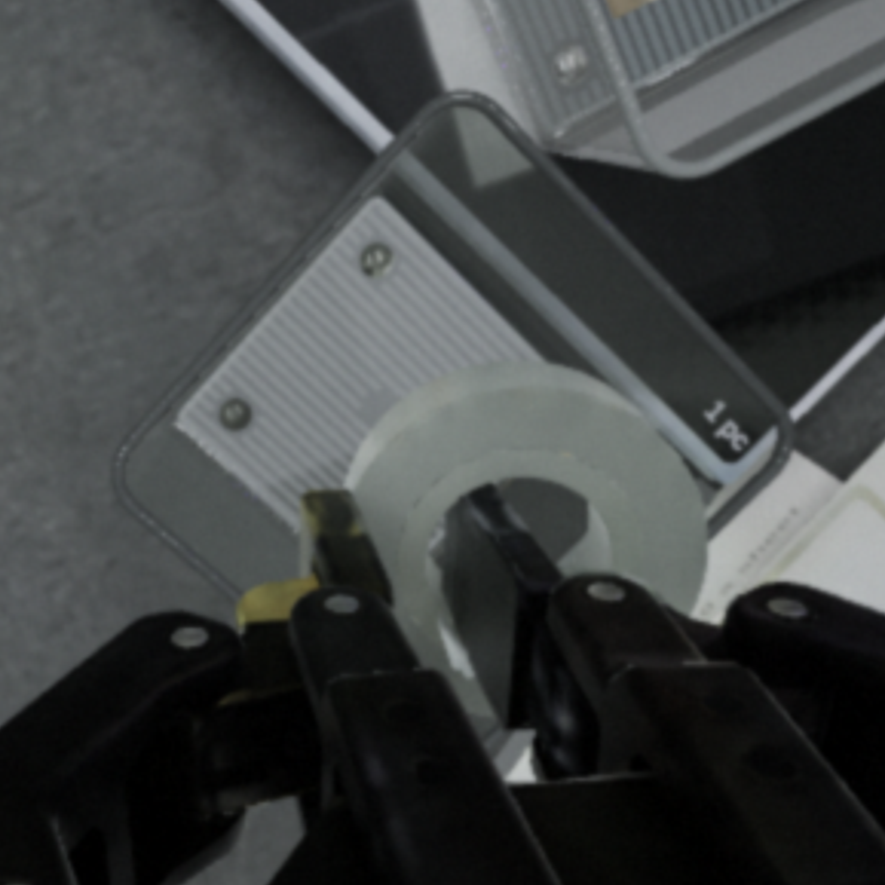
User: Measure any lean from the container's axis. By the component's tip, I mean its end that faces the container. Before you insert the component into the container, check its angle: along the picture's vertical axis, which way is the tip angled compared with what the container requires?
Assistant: Up

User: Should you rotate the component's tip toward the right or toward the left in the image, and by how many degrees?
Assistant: Toward the left, 10.8°

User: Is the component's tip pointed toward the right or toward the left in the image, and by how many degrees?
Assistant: Toward the right, 10.8°

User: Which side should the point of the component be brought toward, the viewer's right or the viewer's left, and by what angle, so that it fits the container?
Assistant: The viewer's left, 10.8°

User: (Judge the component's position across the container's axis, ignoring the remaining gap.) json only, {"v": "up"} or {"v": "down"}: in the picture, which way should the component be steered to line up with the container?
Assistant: {"v": "up"}
